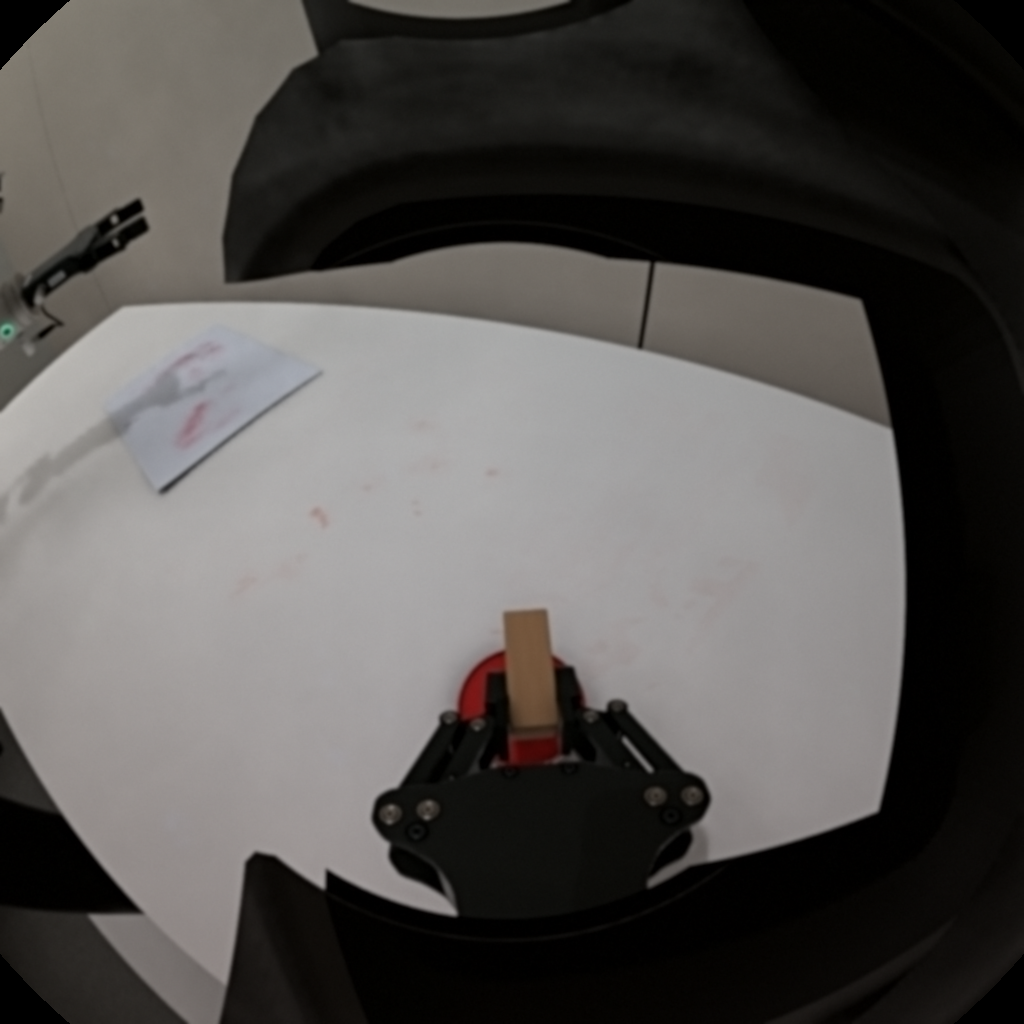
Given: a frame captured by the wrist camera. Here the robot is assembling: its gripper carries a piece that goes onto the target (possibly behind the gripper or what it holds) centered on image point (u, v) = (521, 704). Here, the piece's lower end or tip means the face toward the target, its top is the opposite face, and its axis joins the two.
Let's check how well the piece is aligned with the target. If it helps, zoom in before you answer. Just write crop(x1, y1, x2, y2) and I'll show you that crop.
crop(370, 550, 640, 820)
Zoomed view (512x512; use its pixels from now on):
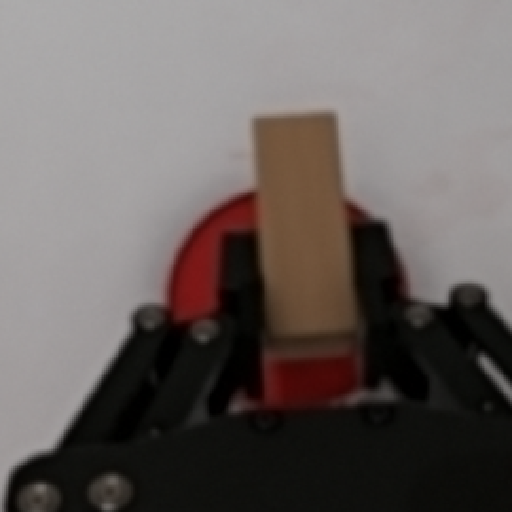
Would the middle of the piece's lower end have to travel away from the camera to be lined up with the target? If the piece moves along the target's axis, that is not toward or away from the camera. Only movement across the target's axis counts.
yes
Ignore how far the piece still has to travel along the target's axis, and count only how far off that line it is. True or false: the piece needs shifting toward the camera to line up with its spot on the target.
False
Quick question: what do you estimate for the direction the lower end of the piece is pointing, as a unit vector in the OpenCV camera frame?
[0.02, 0.59, 0.80]
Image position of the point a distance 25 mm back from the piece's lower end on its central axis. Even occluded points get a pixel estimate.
[302, 225]
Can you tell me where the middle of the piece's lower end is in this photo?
[301, 258]
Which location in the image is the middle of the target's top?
[287, 293]
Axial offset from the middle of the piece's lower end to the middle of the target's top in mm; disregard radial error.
40 mm
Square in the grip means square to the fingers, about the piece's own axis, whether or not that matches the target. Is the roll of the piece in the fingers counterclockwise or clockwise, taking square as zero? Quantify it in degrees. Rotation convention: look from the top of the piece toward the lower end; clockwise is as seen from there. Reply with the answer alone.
counterclockwise, 1 deg
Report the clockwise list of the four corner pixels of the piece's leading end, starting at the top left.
[256, 167], [330, 162], [349, 354], [269, 361]
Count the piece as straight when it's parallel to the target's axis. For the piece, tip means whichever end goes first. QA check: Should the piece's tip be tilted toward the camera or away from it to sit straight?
The tip should be tilted 3° toward the camera.
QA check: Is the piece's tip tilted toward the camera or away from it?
The tip is tilted 3° away from the camera.
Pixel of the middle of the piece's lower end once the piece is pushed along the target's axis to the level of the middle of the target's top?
[300, 304]
